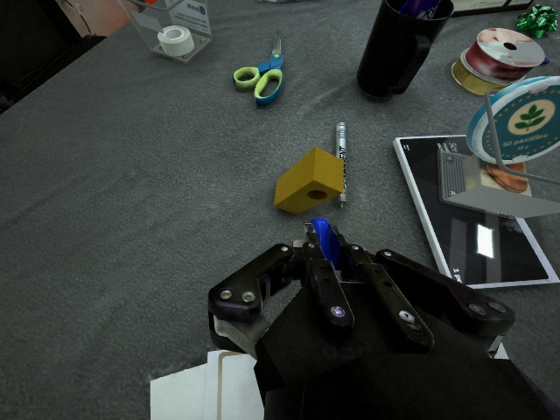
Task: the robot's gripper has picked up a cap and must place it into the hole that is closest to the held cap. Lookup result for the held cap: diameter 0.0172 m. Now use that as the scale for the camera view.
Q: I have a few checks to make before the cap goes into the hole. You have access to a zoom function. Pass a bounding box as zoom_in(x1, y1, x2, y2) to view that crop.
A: zoom_in(270, 170, 370, 270)
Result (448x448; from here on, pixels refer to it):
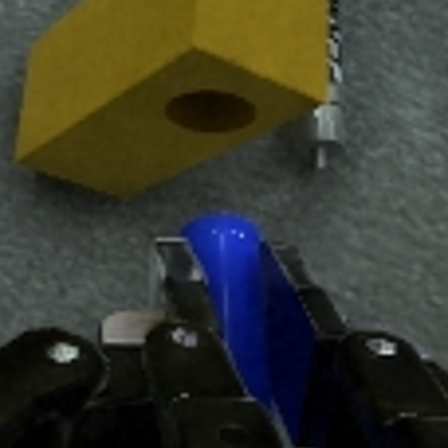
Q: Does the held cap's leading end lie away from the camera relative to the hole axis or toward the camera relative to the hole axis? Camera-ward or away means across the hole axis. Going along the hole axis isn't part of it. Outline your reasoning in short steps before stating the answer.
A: Leading end at (218, 233), hole at (210, 112)
Gap along the axis ≈ 24.7 mm
Pushed straight in, it lands at (224, 128)
Its miss has a component of 15.0 px away from the camera
Scale that way ≈ 2.11 px/mm
Offset = 15.0 / 2.11 = 7.1 mm
Final answer: Away
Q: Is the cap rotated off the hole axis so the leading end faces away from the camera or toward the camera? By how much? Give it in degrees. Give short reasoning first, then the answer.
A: If it were straight, the cap would be seen about 70° from end-on
It's seen about 60° from end-on
Its rear end leans 70 - 60 = 10° toward the camera, so its leading end points away from the camera
Final answer: 10° away
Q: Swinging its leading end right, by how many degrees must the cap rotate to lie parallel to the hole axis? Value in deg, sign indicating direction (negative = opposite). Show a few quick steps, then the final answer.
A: Leading end at (218, 233)
20 mm back along its center line: (224, 321)
If it were straight, that would be at (214, 326)
The difference has a component of 10.2 px right
At about 5.16 px/mm, that's 10.2 / 5.16 = 2.0 mm
Its rear end leans asin(2.0 / 20) = 6° that way, so its leading end points left
Final answer: 6
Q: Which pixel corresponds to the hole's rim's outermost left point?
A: (164, 111)
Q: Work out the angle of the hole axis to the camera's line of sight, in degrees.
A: 62
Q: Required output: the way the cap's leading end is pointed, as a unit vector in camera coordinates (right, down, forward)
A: [0.05, -0.83, 0.55]
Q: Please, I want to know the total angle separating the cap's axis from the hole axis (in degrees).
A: 12
